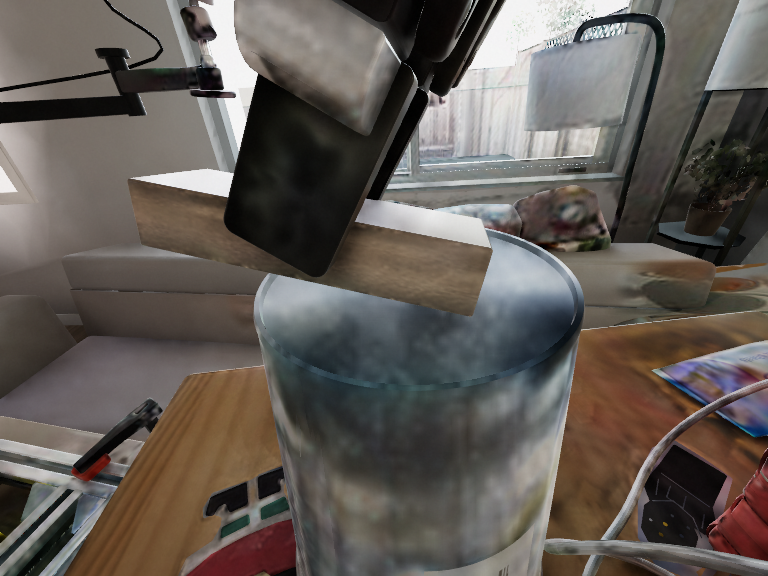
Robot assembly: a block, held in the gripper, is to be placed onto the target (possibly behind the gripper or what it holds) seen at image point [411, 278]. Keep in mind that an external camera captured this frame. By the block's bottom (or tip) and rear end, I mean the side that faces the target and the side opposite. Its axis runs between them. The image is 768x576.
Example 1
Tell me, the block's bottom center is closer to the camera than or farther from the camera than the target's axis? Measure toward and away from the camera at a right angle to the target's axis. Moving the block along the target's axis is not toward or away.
closer
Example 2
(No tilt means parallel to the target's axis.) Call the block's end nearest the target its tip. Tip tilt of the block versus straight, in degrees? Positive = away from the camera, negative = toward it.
-3°
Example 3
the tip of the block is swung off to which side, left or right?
left
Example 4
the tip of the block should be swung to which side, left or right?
right
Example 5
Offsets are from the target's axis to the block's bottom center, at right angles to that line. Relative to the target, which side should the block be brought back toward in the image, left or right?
Right
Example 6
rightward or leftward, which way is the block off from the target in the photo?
leftward
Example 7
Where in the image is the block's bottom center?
(317, 260)
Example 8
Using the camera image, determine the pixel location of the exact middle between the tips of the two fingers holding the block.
(307, 228)
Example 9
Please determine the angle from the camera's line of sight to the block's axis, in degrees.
67°
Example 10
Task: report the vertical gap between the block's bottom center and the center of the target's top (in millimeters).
10 mm
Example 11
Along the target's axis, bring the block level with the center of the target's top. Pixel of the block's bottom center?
(323, 293)
